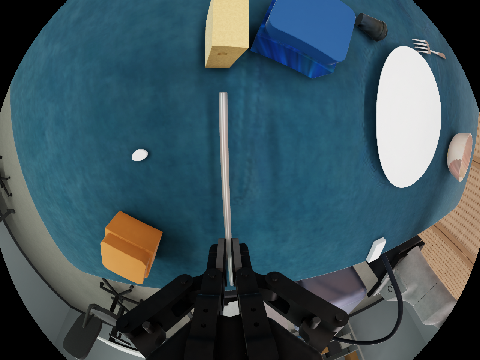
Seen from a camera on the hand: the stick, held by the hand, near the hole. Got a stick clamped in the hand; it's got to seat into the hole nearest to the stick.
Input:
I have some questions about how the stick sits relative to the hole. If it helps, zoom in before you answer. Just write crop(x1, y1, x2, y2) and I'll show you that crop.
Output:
crop(170, 40, 280, 150)
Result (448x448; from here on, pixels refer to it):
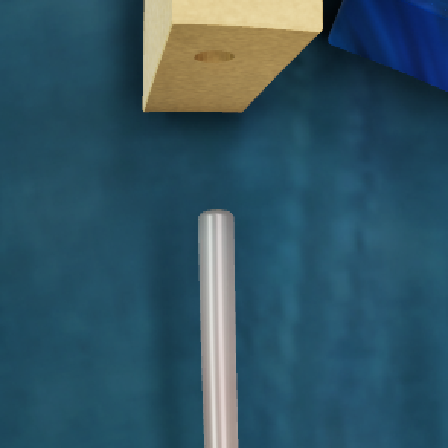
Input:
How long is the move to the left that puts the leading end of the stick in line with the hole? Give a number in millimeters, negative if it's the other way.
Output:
+0.2
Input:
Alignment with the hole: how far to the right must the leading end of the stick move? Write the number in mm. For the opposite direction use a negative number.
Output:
-0.2
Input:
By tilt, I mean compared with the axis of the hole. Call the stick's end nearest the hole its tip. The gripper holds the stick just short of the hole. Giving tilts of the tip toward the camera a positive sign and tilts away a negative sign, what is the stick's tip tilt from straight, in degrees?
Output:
-7°
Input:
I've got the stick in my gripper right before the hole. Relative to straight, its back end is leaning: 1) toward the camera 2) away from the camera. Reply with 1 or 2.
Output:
1
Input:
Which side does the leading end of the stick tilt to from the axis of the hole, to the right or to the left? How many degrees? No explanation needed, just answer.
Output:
0 degrees
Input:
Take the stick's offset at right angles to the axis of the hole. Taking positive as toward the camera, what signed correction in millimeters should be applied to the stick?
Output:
+1.7 mm
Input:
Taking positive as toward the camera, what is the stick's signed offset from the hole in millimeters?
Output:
-1.7 mm
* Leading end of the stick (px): (215, 212)
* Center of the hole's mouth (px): (214, 56)
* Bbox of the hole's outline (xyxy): [193, 50, 234, 62]
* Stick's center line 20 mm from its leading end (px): (218, 328)
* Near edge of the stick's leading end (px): (215, 208)
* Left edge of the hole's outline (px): (193, 57)
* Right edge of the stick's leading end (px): (233, 212)
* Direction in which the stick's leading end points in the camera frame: [-0.02, -0.95, -0.30]
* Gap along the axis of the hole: 27.5 mm
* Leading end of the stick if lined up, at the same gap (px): (214, 211)
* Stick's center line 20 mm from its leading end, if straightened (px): (217, 328)
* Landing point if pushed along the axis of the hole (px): (215, 59)
